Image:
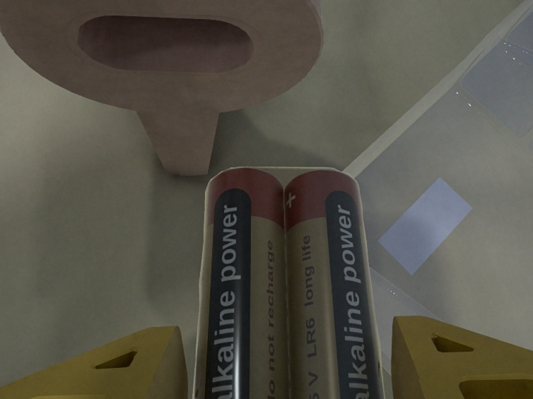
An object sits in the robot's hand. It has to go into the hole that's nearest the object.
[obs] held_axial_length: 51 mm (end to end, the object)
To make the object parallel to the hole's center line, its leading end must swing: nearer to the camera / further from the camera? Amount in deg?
nearer, 13.0°
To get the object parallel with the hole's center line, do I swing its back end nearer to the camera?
no
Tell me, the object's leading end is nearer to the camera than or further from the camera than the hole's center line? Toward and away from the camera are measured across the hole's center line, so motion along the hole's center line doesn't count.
further
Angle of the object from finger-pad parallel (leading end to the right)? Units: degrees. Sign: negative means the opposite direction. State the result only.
-0.6
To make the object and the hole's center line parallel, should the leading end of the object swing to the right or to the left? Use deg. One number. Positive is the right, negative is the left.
-0.7
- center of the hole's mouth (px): (167, 46)
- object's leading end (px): (284, 182)
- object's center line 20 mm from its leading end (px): (287, 282)
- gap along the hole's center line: 0.0251 m
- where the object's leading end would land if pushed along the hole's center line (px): (282, 66)
